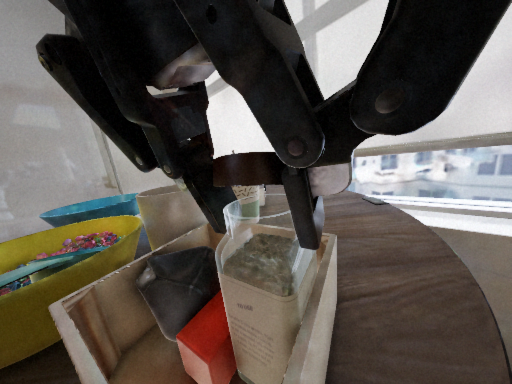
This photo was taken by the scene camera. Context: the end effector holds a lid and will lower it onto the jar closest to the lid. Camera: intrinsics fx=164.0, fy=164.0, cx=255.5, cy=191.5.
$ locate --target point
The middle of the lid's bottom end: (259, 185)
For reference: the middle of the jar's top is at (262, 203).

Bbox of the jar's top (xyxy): [223, 193, 302, 219]
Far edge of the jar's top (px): (261, 194)
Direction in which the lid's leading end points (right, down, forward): [0.02, 1.00, 0.03]
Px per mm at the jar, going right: 2.0
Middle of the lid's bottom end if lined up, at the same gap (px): (260, 186)
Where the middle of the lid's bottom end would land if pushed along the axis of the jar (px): (261, 202)

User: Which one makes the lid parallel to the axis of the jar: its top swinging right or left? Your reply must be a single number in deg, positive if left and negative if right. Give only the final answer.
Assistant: 5

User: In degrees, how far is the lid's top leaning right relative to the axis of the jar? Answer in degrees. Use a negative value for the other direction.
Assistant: 5

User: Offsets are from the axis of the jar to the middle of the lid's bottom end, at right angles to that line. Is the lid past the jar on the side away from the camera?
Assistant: Yes

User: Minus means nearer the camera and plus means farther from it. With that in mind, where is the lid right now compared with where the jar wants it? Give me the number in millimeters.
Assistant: +3 mm

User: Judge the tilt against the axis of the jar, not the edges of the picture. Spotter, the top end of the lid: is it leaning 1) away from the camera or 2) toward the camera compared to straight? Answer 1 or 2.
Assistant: 1

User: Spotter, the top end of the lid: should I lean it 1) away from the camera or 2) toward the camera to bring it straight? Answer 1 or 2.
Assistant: 2
